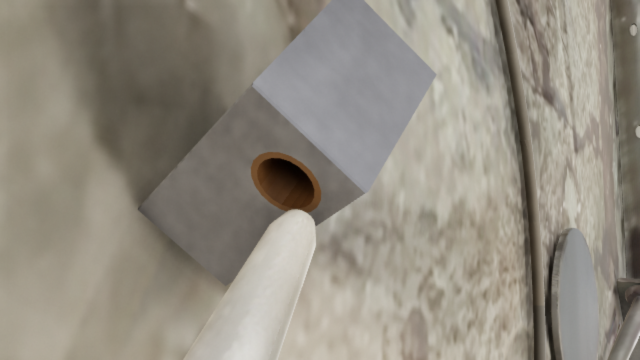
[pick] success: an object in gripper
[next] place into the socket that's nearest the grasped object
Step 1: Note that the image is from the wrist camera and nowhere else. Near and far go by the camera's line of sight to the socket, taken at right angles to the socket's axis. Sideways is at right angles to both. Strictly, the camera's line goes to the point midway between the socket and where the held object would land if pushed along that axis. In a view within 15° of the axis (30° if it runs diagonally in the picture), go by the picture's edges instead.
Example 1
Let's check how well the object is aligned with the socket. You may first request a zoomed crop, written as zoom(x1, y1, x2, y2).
zoom(130, 30, 460, 360)
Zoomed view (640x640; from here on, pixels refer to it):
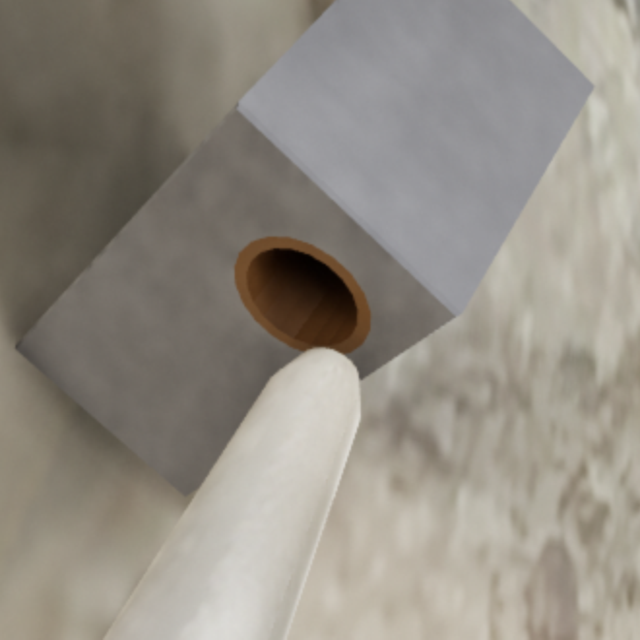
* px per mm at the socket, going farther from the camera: 6.6
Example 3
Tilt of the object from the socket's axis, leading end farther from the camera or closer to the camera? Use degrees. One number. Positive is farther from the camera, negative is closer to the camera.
9
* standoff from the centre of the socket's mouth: 4.8 mm
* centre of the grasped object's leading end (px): (329, 369)
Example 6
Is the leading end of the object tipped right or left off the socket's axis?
left
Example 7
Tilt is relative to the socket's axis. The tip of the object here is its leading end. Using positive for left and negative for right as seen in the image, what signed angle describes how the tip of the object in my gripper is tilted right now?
5°
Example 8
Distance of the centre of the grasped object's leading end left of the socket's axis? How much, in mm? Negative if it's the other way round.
-6.3
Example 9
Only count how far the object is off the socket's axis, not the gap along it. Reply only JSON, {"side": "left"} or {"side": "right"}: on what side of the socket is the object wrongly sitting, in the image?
{"side": "right"}
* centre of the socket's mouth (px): (301, 298)
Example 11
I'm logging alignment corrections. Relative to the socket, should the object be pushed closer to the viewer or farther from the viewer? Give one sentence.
It should be pushed closer to the viewer.
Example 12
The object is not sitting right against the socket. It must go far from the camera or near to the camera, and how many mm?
Near to the camera, by 0.6 mm.
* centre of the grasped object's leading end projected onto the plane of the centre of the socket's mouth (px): (351, 337)
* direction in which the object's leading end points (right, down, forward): [0.27, -0.56, 0.78]
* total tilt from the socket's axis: 10°
